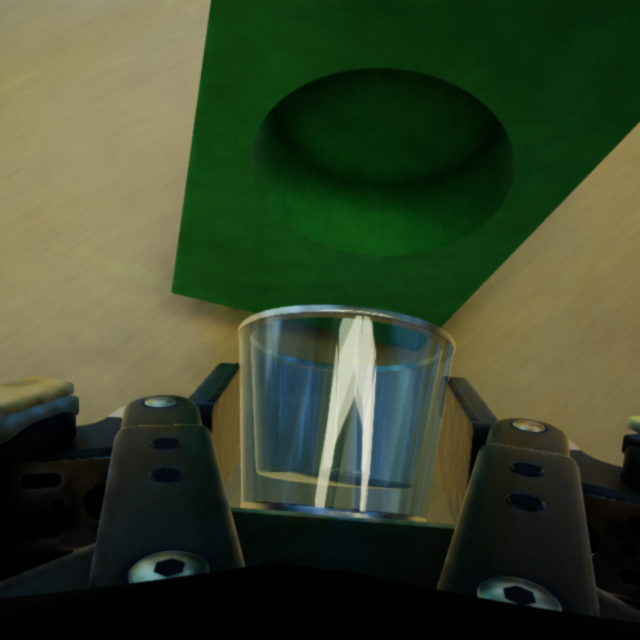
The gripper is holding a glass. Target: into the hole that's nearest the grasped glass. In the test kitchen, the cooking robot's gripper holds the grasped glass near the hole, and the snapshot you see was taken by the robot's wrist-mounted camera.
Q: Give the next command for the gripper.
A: Swing the glass's rear end 12° toward the camera, pivoting on its leading end. Move the glass 3.8 mm right and 29.2 mm toward the camera. Then slide it straight in.
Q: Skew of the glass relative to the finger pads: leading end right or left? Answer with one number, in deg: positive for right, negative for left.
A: 1
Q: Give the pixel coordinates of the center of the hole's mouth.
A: (379, 178)
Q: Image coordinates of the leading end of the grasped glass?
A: (345, 340)
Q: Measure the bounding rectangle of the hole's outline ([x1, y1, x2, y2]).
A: [252, 68, 514, 255]
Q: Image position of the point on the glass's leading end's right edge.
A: (453, 348)
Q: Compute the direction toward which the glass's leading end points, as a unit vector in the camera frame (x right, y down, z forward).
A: [0.09, -0.95, 0.31]
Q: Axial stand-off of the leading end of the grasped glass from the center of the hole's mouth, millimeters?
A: 23.3 mm
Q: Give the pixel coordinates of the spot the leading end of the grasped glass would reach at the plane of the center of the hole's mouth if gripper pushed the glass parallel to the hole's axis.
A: (354, 259)
